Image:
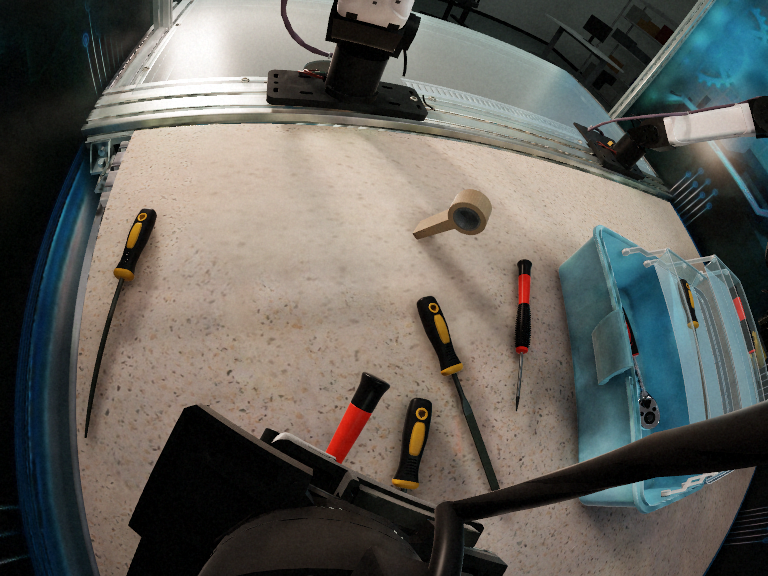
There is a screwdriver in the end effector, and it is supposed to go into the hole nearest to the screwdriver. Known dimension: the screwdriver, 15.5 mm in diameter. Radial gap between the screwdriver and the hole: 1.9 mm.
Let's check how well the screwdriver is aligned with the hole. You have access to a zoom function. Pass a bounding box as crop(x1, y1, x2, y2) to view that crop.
crop(230, 100, 600, 470)
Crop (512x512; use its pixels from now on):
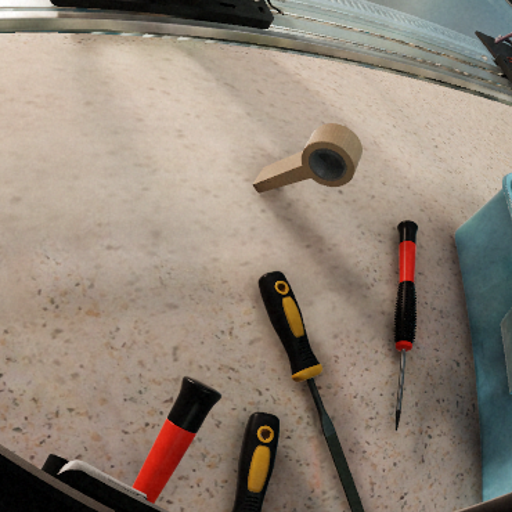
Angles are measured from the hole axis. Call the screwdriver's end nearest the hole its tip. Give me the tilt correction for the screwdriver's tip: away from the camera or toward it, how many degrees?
Away from the camera, 22.5°
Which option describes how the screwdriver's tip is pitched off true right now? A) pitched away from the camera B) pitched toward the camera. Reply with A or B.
B
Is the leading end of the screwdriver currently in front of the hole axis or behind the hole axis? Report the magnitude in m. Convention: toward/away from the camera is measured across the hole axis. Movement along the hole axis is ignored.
In front, 0.0114 m
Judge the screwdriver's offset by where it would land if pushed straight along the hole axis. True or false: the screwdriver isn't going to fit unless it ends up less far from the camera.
False
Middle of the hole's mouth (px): (327, 165)
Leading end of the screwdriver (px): (204, 383)
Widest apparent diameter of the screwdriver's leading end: 43 px
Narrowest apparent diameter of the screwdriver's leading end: 2 px
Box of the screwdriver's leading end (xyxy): [185, 373, 223, 393]
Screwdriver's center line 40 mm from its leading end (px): (152, 478)
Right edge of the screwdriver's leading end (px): (223, 393)
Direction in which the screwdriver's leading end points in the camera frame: [0.46, -0.87, 0.19]
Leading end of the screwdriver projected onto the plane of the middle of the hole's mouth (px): (328, 147)
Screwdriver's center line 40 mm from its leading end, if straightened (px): (149, 481)
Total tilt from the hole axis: 22.5°
